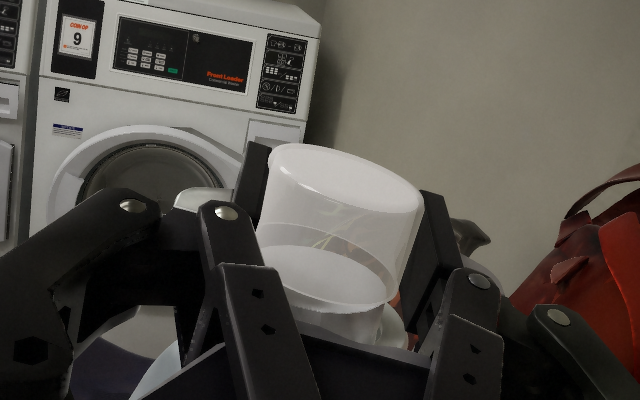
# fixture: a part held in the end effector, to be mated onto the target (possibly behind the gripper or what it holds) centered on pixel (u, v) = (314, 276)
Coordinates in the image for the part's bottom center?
[319, 261]
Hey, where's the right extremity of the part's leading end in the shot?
[399, 287]
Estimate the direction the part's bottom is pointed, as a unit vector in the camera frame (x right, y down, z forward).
[-0.30, 0.90, 0.32]
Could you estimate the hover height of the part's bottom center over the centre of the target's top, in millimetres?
3 mm
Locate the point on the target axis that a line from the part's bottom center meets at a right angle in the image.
[316, 266]
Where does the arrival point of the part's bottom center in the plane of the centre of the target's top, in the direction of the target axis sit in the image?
[317, 270]
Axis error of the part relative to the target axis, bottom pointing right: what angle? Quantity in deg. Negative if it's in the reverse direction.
-5.9
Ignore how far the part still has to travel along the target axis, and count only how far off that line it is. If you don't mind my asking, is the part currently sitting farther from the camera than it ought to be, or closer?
farther
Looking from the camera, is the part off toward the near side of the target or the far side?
Far side
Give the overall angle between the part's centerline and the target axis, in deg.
5.9°
